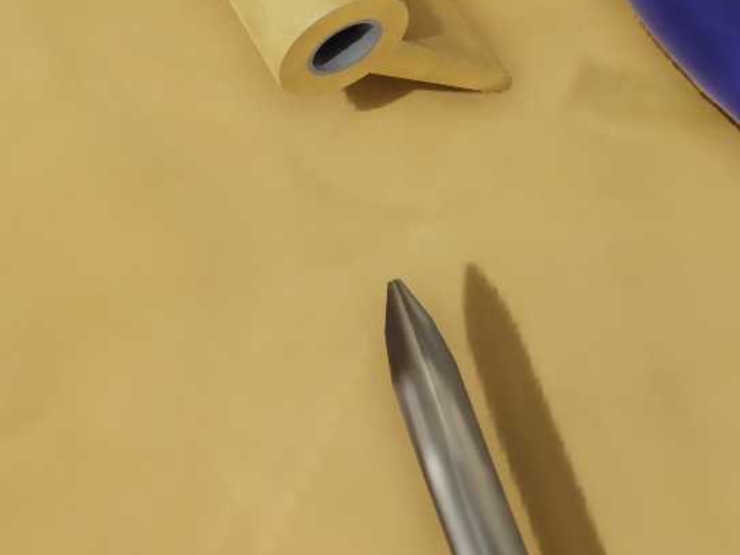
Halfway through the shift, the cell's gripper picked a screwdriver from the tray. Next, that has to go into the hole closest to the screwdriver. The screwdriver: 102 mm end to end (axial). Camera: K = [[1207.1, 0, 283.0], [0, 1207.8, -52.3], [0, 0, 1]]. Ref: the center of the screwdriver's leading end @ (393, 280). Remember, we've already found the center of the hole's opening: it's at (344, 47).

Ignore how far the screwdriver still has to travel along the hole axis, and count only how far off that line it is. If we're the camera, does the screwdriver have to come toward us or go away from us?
away from us

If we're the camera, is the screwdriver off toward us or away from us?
toward us

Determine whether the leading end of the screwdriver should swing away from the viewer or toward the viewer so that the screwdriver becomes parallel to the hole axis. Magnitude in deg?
6° away

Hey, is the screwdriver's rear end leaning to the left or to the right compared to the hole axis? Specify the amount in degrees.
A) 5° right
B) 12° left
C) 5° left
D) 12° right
B
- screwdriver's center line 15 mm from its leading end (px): (453, 456)
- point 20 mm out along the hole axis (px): (444, 202)
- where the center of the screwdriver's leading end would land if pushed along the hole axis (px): (264, 62)
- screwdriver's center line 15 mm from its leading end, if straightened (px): (486, 437)
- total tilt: 14°
